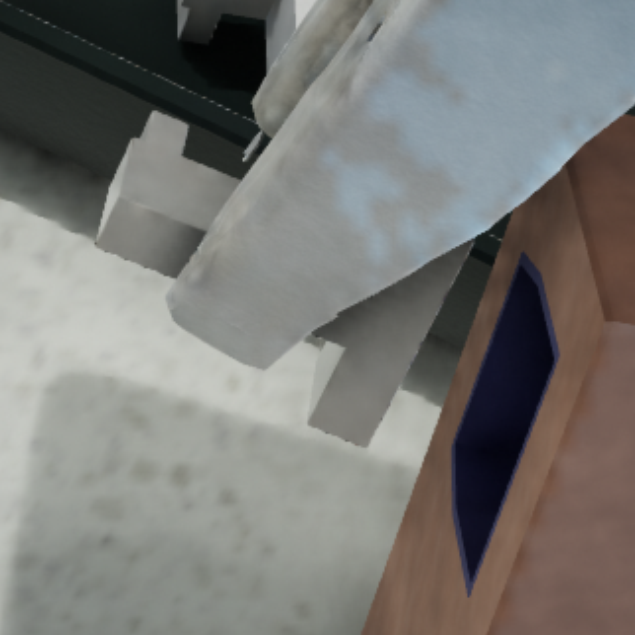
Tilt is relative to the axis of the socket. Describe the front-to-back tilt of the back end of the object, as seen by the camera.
Leaning away from the camera
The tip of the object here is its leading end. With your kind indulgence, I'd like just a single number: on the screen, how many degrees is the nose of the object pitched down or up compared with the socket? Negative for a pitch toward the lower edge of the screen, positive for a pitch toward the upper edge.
-12°
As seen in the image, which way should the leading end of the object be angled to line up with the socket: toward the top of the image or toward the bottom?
top
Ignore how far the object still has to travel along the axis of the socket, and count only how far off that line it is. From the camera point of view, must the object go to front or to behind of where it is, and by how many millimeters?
To front, 5.9 mm
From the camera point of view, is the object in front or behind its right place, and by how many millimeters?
Behind, 5.9 mm
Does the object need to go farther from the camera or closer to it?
Closer to the camera, by 5.9 mm.
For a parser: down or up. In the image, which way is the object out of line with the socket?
up
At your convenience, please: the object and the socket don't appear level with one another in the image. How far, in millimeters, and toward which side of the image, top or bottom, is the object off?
Toward the top, 8.9 mm
